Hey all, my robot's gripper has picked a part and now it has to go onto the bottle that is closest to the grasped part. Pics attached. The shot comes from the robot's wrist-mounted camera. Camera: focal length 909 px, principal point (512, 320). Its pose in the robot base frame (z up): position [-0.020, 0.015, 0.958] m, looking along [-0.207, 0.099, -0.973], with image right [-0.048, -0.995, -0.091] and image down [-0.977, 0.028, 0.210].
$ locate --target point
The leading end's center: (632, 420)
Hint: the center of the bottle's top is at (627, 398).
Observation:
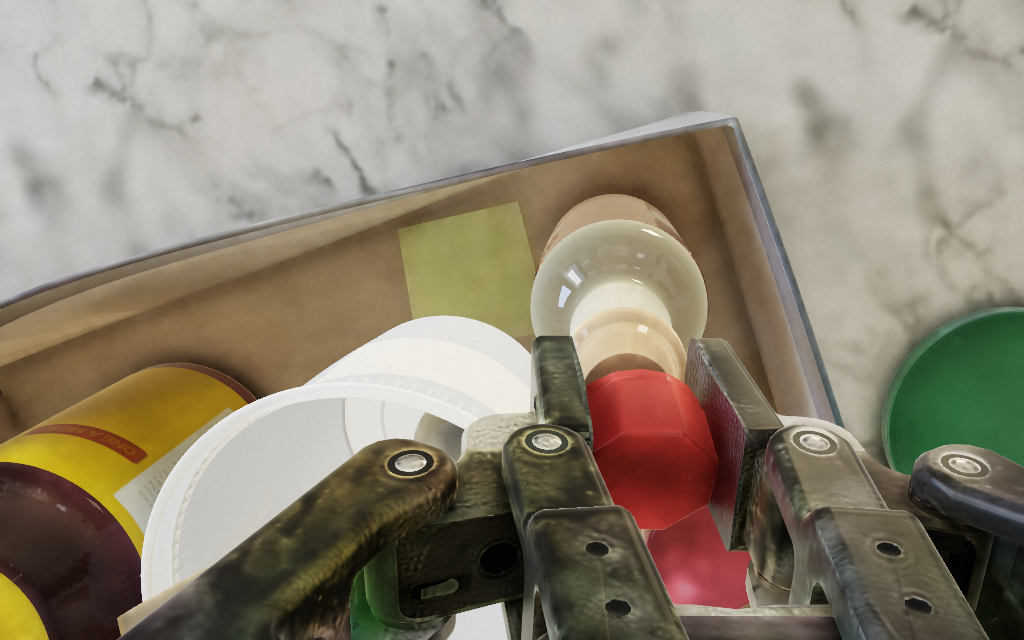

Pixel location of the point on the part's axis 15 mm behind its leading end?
(645, 484)

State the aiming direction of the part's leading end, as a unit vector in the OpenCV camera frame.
[-0.03, -0.61, 0.79]

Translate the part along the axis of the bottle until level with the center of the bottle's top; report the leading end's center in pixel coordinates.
(630, 399)

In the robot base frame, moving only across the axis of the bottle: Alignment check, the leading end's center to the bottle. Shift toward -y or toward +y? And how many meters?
+y, 0.0006 m

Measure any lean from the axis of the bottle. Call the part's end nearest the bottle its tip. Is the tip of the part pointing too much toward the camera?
Yes

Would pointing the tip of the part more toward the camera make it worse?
Yes

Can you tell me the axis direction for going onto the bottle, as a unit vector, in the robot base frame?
[0.00, 0.00, -1.00]

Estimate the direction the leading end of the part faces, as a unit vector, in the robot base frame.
[0.43, 0.09, -0.90]

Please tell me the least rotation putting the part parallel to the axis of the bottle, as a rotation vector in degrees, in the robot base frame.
[-5, 26, 0]

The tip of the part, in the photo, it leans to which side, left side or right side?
left

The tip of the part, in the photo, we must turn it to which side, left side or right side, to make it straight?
right
